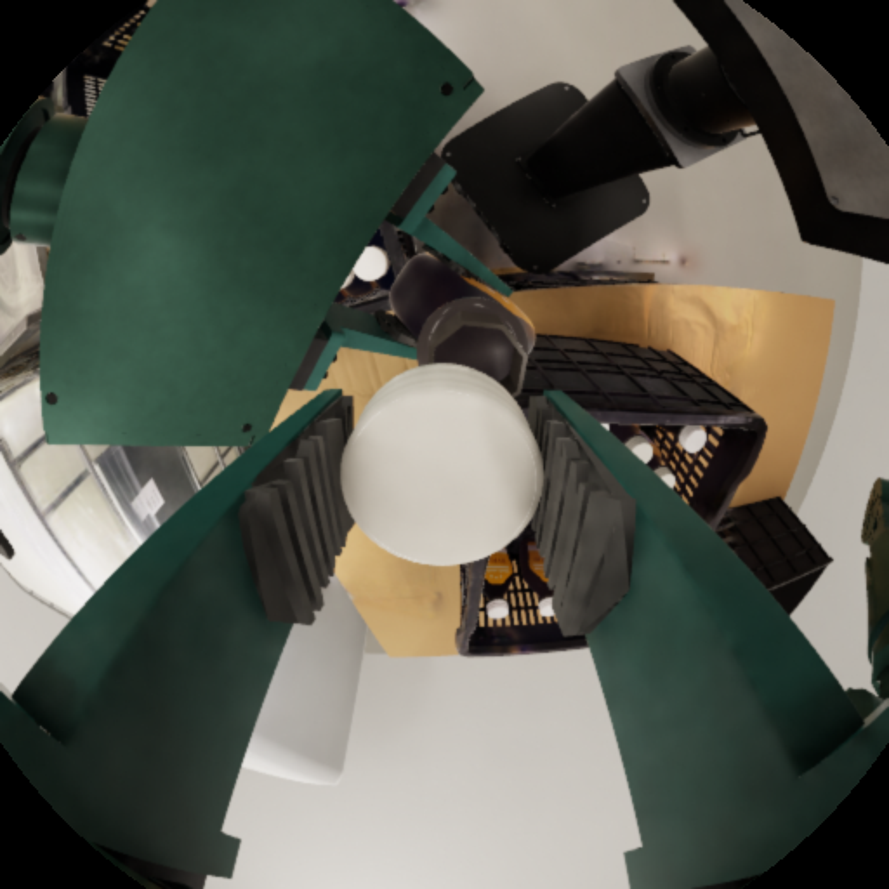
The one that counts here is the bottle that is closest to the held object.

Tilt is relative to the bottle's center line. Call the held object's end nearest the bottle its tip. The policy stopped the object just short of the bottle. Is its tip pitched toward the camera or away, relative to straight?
Its tip is pitched away from the camera.
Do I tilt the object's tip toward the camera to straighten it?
Yes.
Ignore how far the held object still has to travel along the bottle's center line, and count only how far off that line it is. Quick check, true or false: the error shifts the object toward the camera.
False
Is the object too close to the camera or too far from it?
Too far
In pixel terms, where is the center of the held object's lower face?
(442, 446)
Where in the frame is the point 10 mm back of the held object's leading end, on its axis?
(442, 467)
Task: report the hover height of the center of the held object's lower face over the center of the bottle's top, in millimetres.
36 mm
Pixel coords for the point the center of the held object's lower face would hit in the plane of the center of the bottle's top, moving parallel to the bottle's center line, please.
(444, 385)
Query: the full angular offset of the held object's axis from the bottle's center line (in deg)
7°
